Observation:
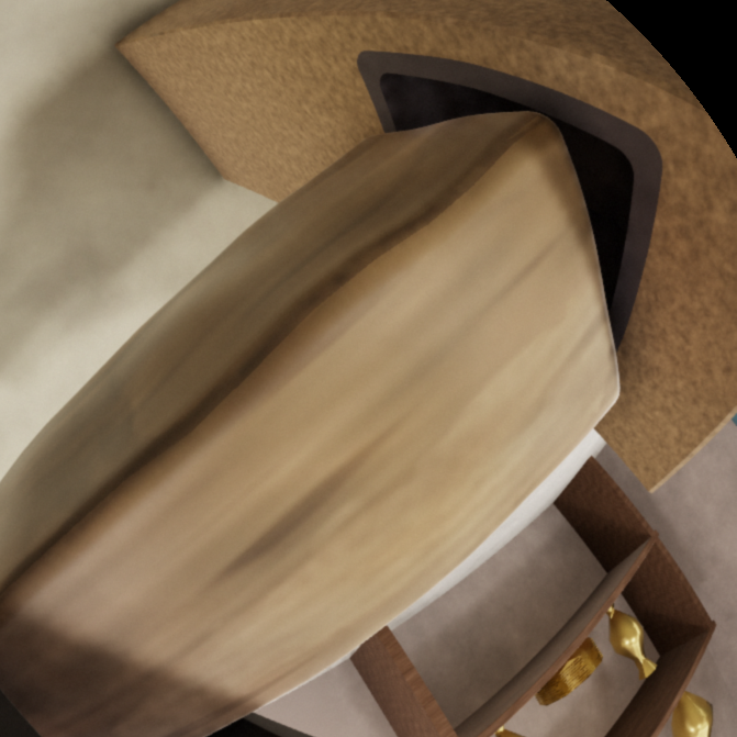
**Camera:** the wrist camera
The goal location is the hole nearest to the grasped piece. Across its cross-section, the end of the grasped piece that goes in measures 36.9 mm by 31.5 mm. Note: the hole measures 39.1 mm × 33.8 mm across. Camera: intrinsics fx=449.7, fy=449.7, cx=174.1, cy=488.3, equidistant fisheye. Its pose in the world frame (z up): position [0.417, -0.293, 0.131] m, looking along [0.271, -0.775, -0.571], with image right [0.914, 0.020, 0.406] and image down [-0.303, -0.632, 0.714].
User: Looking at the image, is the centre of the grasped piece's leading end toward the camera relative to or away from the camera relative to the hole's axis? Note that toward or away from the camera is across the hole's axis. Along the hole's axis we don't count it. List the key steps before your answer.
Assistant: Leading end at (509, 248), hole at (505, 226)
Gap along the axis ≈ 3.4 mm
Pushed straight in, it lands at (523, 234)
Its miss has a component of 8.1 px toward the camera
Scale that way ≈ 4.26 px/mm
Offset = 8.1 / 4.26 = 1.9 mm
So: Toward

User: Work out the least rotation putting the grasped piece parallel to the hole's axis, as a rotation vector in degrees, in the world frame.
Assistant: [0, 0, 0]

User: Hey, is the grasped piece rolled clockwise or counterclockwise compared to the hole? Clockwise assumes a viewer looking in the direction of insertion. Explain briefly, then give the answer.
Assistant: Across its leading end, its midline runs from (445, 115) to (542, 354)
Matched to the hole, that would run from (498, 122) to (507, 332)
So it's rolled about 23° counterclockwise
So: Counterclockwise

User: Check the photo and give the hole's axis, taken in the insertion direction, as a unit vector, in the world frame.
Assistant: [0.77, 0.63, 0.00]

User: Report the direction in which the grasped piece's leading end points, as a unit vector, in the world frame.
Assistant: [0.78, 0.63, -0.01]

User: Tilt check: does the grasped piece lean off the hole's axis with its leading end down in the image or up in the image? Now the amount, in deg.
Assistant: 0°

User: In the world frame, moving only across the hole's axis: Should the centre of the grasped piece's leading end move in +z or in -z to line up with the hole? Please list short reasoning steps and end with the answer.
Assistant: Move down in the image ≈ -2.3 mm, along [0.34, -0.41, 0.85]
Move away from the camera ≈ 1.9 mm, along [0.53, -0.66, -0.53]
z: -2.3 × 0.85 + 1.9 × -0.53 = -3.0 mm
So: -z
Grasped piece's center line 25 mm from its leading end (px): (376, 371)
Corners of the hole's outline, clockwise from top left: (371, 66), (641, 158), (585, 383), (432, 265)
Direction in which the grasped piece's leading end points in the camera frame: [0.72, -0.64, -0.27]
